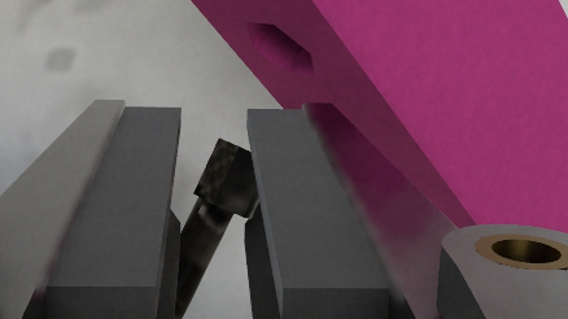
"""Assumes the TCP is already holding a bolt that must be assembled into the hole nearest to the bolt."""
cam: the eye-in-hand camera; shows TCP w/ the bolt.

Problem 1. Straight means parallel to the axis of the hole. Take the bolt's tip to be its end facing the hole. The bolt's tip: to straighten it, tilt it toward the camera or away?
Away, by 14°.
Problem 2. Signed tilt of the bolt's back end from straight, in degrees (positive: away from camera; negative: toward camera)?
+14°
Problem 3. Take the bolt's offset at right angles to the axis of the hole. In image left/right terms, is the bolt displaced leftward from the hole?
No
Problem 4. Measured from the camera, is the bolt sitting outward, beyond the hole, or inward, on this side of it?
Inward
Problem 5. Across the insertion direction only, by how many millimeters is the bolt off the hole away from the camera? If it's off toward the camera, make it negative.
-3.1 mm
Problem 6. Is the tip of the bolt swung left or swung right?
It's swung left.
